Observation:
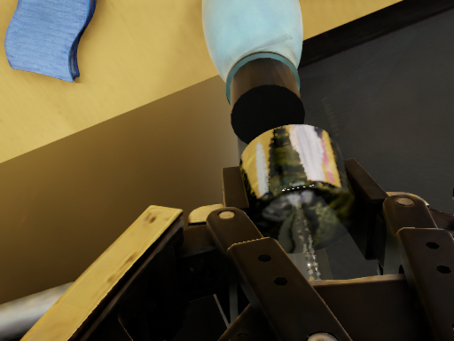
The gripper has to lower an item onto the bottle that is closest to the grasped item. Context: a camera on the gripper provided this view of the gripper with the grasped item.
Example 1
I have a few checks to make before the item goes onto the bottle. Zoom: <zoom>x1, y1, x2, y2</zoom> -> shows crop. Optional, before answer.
<zoom>170, 50, 390, 270</zoom>
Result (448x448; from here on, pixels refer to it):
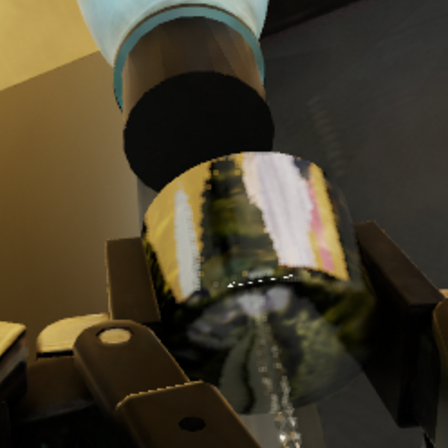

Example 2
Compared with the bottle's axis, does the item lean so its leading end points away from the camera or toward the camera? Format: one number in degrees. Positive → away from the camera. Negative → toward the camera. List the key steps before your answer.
If it were straight, the item would be seen about 37° from end-on
It's seen about 46° from end-on
Its back end leans 46 - 37 = 9° away from the camera, so its leading end points toward the camera
So: -9

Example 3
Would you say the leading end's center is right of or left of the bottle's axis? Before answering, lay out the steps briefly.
Leading end at (243, 228), bottle at (198, 139)
Gap along the axis ≈ 35.2 mm
Pushed straight on, it lands at (223, 133)
Its miss has a component of 24.9 px right
Scale that way ≈ 4.55 px/mm
Offset = 24.9 / 4.55 = 5.5 mm
So: Right

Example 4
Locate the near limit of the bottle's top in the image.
(185, 72)

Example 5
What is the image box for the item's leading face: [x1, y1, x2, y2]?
[141, 150, 346, 295]

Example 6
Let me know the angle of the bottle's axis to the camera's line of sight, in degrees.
31°

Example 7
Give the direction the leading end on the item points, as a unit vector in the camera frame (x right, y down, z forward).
[-0.04, -0.72, 0.69]

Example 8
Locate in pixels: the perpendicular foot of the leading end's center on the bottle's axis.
(214, 235)

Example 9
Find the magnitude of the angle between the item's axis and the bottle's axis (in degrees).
9°
